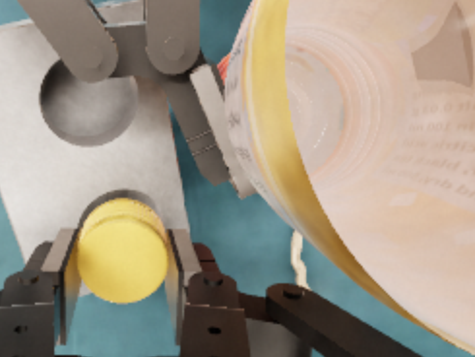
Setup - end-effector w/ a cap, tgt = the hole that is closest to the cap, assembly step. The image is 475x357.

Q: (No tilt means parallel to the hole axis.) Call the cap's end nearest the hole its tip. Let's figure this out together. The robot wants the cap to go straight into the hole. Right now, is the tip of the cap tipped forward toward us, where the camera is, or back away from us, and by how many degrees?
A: Back away from us, 13.9 degrees.

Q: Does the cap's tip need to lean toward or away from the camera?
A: It needs to lean toward the camera.

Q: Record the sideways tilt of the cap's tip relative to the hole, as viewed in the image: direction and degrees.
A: Right, 7.2°
